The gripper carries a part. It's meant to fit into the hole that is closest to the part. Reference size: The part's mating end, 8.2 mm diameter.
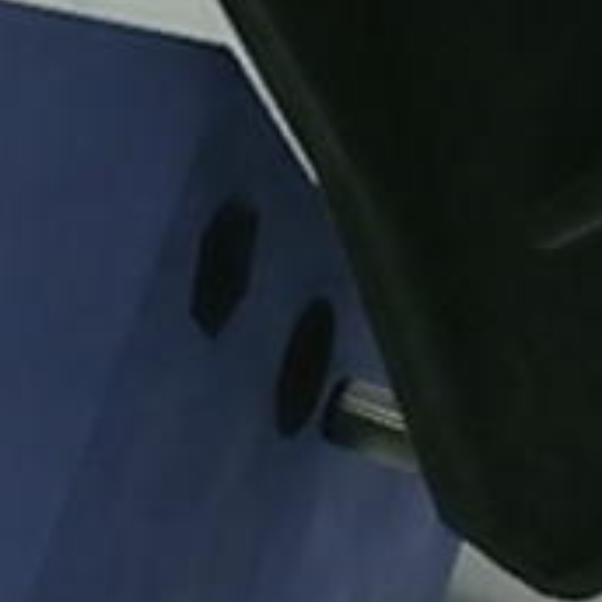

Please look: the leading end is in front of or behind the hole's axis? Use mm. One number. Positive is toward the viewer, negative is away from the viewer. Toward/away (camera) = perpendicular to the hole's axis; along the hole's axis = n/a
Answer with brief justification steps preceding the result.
Leading end at (332, 407), hole at (305, 366)
Gap along the axis ≈ 3.5 mm
Pushed straight in, it lands at (292, 396)
Its miss has a component of 5.4 px toward the viewer
Scale that way ≈ 4.01 px/mm
Offset = 5.4 / 4.01 = 1.3 mm
=> 1.3

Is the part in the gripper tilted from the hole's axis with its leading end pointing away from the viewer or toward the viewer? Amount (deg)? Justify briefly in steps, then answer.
Leading end at (332, 407)
10 mm back along its center line: (450, 449)
If it were straight, that would be at (451, 440)
The difference has a component of 2.4 px away from the viewer
At about 3.27 px/mm, that's 2.4 / 3.27 = 0.7 mm
Its back end leans asin(0.7 / 10) = 4° that way, so its leading end points toward the viewer
=> Toward, 4 deg
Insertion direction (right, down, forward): [-0.88, -0.24, 0.41]
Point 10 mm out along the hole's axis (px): (422, 398)
